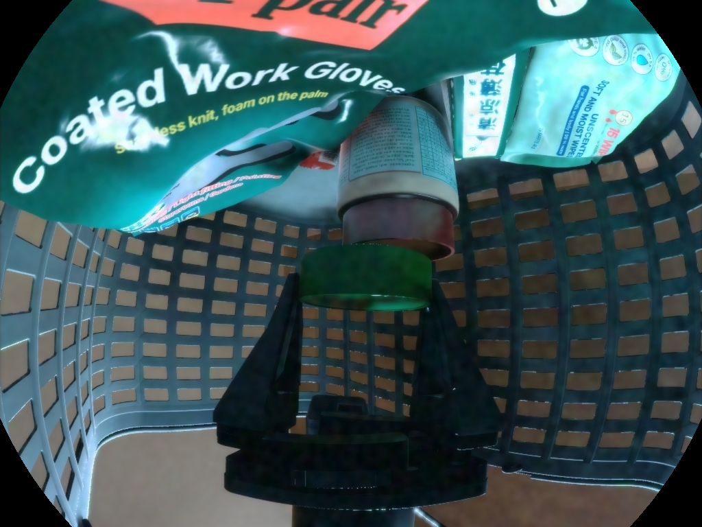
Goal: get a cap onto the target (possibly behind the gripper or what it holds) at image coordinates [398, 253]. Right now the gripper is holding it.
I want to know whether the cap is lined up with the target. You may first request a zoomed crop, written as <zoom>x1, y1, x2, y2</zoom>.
<zoom>210, 140, 480, 410</zoom>
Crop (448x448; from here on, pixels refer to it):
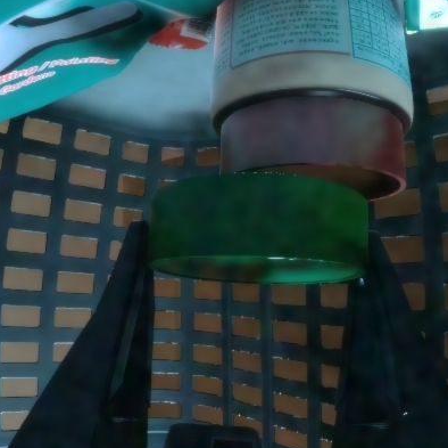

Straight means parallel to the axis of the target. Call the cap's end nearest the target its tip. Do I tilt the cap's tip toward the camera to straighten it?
Yes.

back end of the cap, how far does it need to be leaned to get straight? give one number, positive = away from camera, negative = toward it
+5°

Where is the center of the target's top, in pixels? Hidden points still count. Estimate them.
(312, 188)

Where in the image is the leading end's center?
(259, 208)

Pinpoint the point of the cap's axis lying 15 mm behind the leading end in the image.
(257, 256)

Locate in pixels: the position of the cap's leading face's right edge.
(366, 209)

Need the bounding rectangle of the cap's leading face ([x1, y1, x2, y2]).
[151, 171, 367, 231]

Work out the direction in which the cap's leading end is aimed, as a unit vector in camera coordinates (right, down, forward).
[0.04, -0.96, 0.27]

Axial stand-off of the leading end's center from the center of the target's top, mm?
6.7 mm

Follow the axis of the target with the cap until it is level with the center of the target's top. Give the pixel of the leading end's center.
(259, 187)

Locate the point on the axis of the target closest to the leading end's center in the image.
(312, 209)

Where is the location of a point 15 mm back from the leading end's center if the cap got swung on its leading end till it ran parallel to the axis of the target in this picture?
(257, 256)
